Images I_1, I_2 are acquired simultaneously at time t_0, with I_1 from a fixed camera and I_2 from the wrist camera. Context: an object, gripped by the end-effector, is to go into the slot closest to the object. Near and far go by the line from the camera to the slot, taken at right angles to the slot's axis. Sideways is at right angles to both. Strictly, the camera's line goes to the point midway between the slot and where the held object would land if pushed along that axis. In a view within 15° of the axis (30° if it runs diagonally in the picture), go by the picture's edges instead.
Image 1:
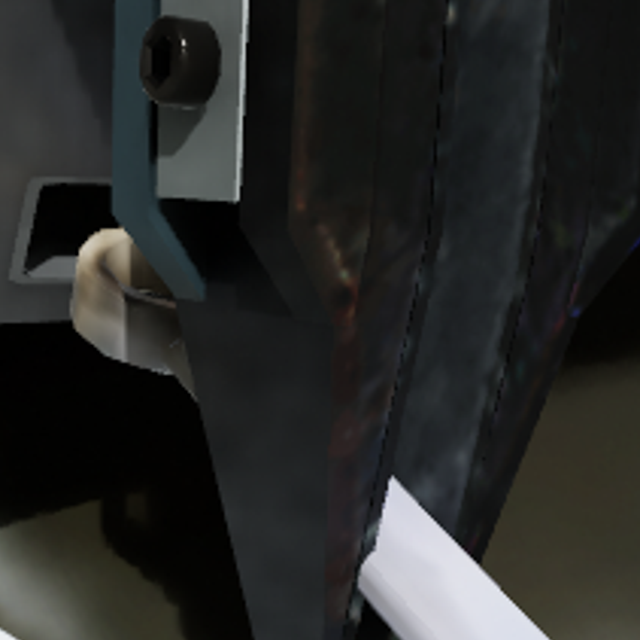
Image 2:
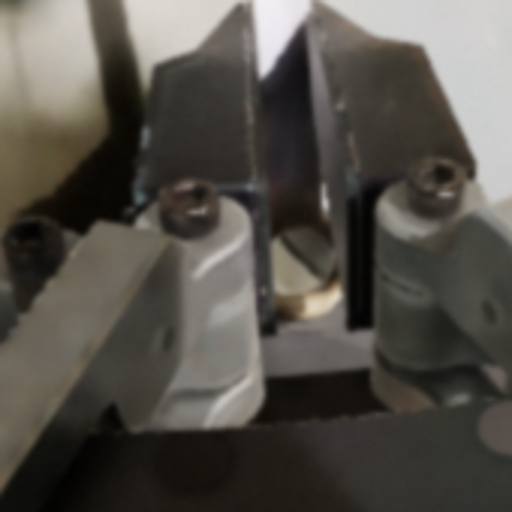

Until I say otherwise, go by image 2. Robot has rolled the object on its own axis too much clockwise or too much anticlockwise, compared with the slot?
anticlockwise

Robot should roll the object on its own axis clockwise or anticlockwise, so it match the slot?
clockwise

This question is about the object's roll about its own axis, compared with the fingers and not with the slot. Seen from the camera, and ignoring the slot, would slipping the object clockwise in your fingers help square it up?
Yes

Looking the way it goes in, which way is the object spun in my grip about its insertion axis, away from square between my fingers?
Counterclockwise

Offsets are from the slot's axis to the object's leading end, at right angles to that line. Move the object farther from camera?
No

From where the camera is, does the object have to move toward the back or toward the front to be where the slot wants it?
front
